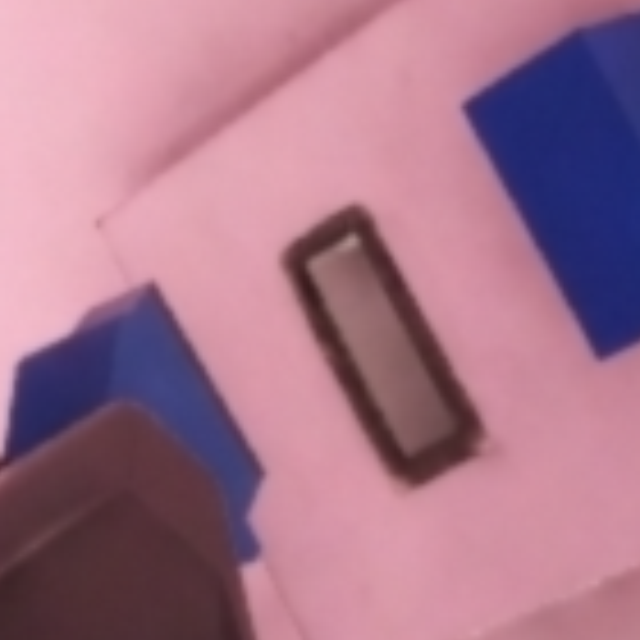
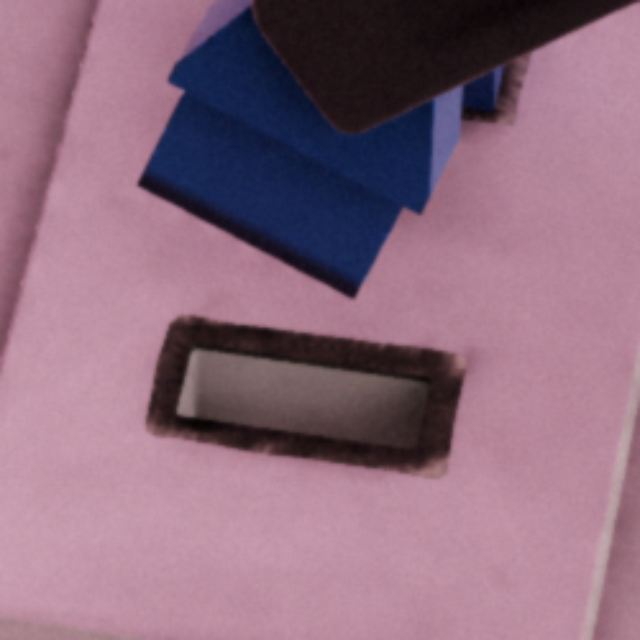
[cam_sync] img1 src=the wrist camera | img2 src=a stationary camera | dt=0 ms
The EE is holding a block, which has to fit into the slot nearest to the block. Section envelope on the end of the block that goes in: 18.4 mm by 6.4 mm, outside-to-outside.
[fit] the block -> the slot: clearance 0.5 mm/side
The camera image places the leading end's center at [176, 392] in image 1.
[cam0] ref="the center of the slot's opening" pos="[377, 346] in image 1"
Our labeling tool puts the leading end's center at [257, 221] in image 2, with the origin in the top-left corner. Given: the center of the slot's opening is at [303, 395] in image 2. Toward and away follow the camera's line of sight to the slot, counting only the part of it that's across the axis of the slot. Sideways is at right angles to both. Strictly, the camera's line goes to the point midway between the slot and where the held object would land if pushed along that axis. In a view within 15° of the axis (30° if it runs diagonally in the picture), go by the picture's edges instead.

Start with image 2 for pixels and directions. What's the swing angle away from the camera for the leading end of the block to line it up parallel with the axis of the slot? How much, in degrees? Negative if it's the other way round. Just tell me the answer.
+14
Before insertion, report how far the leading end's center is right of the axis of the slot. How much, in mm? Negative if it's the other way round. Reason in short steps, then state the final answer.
Leading end at [257, 221], slot at [303, 395]
Gap along the axis ≈ 23.2 mm
Pushed straight in, it lands at [261, 404]
Its miss has a component of 42.5 px left
Scale that way ≈ 12.72 px/mm
Offset = 42.5 / 12.72 = 3.3 mm
=> -3.3
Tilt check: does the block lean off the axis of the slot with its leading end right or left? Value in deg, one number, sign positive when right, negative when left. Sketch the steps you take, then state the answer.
Leading end at [257, 221]
10 mm back along its center line: [308, 122]
If it were straight, that would be at [255, 137]
The difference has a component of 53.2 px right
At about 13.45 px/mm, that's 53.2 / 13.45 = 4.0 mm
Its tail end leans asin(4.0 / 10) = 24° that way, so its leading end points left
=> -24
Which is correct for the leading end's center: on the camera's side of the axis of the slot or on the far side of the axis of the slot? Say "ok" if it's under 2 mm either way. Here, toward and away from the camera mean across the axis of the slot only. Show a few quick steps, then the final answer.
Image 2: leading end at [257, 221], slot at [303, 395]
Image 1: leading end at [176, 392], slot at [377, 346]
Let g be the gap along the axis, d the offset away from image 2's camera, and s the offset to the right in image 2
s ≈ -3.3 mm
In image 2 it looks 13.2 mm out along the axis: 0.6 g + 0.8 d = 13.2
In image 1 it looks 16.2 mm out along the axis: 0.64 g - 0.73 d - 0.22 s = 16.2
Solving: g = 23.2 mm, d = -0.9 mm
=> ok
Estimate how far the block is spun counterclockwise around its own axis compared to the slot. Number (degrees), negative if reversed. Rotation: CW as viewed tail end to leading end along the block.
-9
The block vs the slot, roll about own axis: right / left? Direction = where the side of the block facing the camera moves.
left
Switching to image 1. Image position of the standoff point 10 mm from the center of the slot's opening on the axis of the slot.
[307, 377]
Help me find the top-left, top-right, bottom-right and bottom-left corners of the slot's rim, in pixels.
[299, 265], [353, 231], [459, 432], [401, 462]
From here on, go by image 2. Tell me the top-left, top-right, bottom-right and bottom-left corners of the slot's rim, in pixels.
[191, 341], [433, 376], [416, 451], [173, 415]
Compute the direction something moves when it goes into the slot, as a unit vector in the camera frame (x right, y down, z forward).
[0.02, 0.57, 0.82]
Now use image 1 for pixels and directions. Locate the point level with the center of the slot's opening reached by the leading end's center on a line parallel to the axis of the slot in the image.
[350, 321]
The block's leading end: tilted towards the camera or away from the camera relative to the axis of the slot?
away
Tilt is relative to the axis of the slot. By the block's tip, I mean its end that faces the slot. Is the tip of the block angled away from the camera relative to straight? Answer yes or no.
yes
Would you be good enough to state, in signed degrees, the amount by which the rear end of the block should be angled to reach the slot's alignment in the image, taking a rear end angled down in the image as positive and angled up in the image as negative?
-18°
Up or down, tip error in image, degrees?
Up 18°
